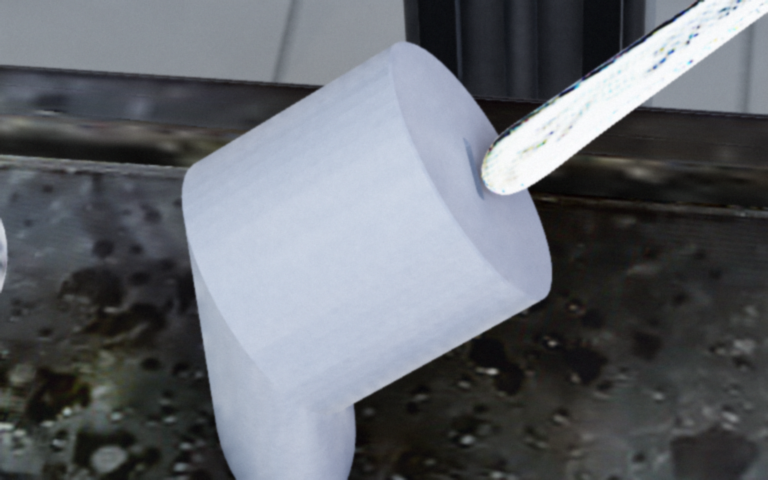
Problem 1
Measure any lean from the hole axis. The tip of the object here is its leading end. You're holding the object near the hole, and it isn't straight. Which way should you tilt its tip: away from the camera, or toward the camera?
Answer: toward
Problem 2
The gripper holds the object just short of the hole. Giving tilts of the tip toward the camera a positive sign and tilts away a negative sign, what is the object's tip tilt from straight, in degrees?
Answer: -2.4°
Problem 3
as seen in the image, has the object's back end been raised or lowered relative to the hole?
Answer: it's been raised.
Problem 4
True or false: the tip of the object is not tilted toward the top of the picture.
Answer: True
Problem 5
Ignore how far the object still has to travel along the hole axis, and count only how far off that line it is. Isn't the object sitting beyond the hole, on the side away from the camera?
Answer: No
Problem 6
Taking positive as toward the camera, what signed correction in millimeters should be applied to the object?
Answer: -2.1 mm
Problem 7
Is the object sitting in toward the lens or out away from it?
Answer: in
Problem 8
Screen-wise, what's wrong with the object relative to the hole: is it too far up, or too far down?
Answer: It's too far down on the screen.
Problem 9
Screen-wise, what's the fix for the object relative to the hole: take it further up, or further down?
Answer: Take it further up on the screen.
